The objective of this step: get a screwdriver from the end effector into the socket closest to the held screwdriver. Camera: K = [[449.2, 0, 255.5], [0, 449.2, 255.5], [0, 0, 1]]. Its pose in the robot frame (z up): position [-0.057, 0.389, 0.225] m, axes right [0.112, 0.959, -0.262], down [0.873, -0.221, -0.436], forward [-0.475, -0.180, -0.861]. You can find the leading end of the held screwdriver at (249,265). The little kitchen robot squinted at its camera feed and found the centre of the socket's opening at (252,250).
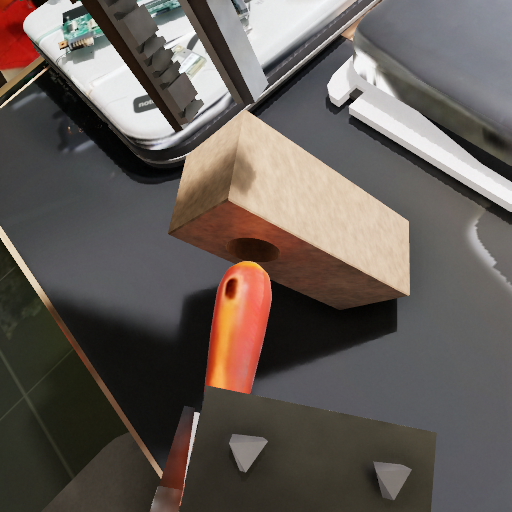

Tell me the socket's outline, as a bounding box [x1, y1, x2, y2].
[225, 237, 280, 262]
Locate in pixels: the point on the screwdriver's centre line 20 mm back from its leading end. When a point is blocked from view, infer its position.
(241,314)
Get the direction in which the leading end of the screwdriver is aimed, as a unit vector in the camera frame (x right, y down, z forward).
[0.16, -0.90, 0.41]
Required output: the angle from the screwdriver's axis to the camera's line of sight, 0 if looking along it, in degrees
67
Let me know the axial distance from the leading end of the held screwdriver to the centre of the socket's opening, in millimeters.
8
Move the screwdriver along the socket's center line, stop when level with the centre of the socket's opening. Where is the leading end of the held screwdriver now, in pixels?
(252,246)
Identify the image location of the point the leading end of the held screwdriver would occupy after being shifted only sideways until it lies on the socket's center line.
(250,269)
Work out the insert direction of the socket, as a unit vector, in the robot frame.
[-0.97, 0.25, 0.00]
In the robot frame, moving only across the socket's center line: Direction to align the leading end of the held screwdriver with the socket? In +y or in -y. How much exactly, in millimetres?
1 mm -y
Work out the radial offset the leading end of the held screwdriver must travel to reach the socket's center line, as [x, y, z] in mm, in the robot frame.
[-0.3, -1.0, -4.1]
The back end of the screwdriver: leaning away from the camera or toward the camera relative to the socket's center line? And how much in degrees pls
0°
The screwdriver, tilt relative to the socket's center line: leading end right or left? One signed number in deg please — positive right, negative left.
1
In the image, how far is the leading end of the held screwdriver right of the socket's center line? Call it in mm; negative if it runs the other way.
0
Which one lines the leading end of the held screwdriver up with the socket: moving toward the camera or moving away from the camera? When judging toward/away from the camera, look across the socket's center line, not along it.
away
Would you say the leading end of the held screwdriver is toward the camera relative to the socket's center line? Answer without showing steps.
yes
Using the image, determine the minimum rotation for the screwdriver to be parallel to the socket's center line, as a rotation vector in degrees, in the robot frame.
[0, 0, 2]
